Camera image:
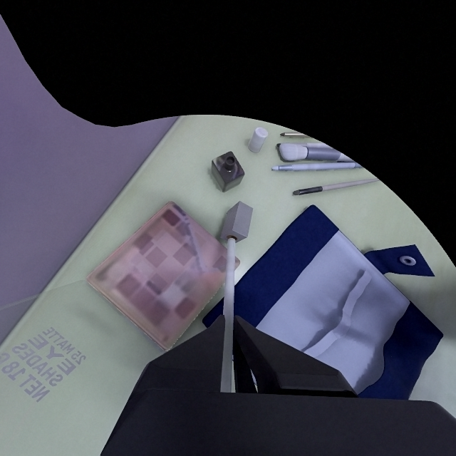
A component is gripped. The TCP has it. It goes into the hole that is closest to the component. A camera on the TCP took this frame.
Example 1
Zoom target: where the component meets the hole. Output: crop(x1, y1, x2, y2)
crop(190, 200, 290, 300)
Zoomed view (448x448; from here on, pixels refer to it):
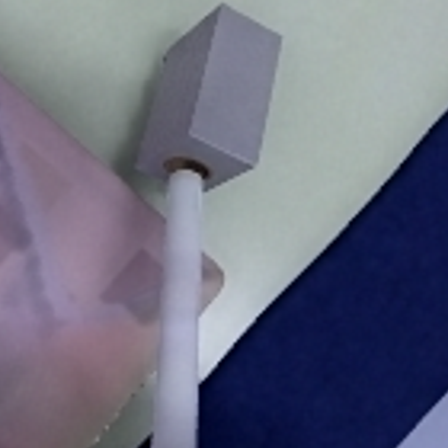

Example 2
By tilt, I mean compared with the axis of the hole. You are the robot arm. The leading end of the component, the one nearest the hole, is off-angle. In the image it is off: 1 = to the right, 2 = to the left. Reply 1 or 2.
2

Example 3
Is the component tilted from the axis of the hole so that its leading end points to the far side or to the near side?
far side

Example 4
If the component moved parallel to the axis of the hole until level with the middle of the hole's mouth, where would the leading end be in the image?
[189, 162]

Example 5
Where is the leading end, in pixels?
[186, 176]

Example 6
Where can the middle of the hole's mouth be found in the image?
[188, 169]

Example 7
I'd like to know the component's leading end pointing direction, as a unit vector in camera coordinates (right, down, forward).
[0.05, -0.75, 0.66]
